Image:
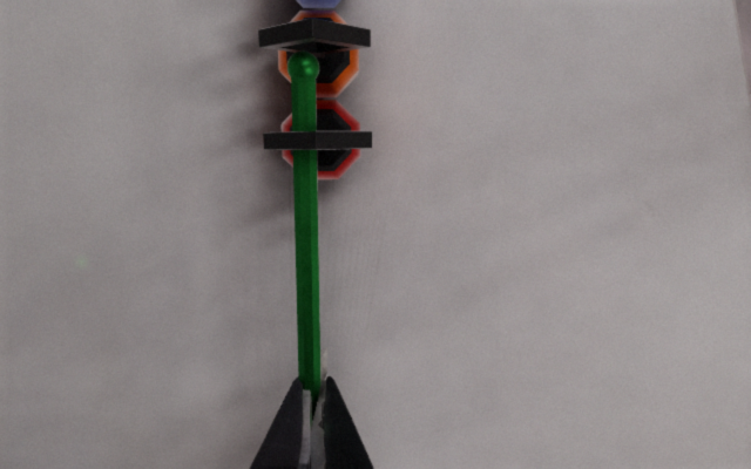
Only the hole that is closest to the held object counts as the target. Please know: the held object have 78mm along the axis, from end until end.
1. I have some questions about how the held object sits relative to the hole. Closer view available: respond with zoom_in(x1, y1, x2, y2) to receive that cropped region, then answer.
zoom_in(160, 0, 430, 270)
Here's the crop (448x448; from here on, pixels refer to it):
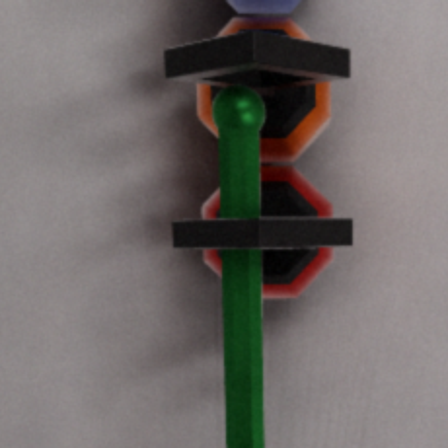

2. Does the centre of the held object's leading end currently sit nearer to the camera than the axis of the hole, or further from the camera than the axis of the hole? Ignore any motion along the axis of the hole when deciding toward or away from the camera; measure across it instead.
nearer

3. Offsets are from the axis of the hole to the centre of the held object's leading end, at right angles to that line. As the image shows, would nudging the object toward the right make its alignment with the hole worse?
No

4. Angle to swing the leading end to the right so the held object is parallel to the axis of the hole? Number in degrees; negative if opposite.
-0.8

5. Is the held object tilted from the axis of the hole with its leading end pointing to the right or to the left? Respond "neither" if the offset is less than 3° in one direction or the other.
neither

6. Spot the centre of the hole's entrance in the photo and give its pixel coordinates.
[258, 78]

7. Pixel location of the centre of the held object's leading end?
[238, 84]

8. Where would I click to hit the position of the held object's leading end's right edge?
[262, 85]

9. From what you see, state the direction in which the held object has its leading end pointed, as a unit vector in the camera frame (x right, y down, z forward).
[0.00, -0.99, -0.17]

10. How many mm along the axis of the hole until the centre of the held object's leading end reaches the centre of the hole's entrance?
1 mm

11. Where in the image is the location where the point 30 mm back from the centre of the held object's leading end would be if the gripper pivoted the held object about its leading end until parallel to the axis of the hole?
[248, 381]

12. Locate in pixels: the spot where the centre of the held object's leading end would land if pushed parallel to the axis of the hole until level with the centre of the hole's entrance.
[237, 73]
